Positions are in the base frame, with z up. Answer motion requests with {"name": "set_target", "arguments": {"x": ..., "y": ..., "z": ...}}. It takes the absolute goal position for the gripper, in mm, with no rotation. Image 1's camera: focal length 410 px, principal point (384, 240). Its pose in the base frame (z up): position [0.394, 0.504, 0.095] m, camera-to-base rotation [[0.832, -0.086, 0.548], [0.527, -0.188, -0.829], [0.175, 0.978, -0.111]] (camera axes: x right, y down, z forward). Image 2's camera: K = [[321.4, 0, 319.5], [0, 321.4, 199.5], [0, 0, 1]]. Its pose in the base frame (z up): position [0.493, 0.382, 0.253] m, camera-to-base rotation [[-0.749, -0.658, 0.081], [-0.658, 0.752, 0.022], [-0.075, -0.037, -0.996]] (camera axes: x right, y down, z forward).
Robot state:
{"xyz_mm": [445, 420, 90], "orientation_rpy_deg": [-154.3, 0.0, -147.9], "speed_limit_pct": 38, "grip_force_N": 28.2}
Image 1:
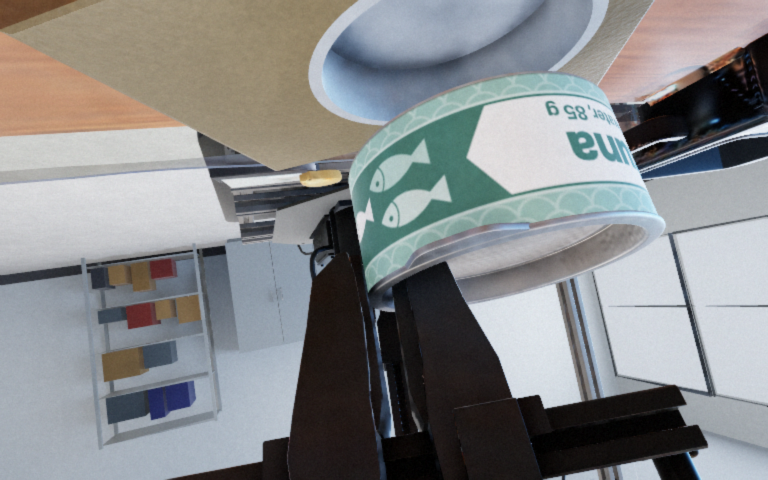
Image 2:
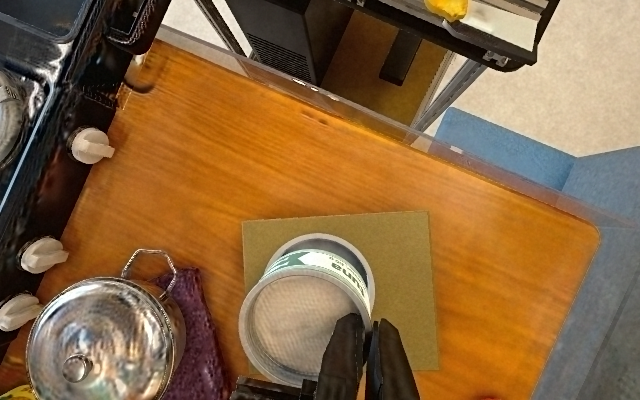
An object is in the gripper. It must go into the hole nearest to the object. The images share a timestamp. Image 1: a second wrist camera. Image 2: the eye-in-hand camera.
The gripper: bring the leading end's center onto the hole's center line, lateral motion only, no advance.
{"name": "set_target", "arguments": {"x": 445, "y": 420, "z": 90}}
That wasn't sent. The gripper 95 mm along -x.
{"name": "set_target", "arguments": {"x": 350, "y": 420, "z": 90}}
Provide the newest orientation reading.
[-154.3, 0.0, -147.9]
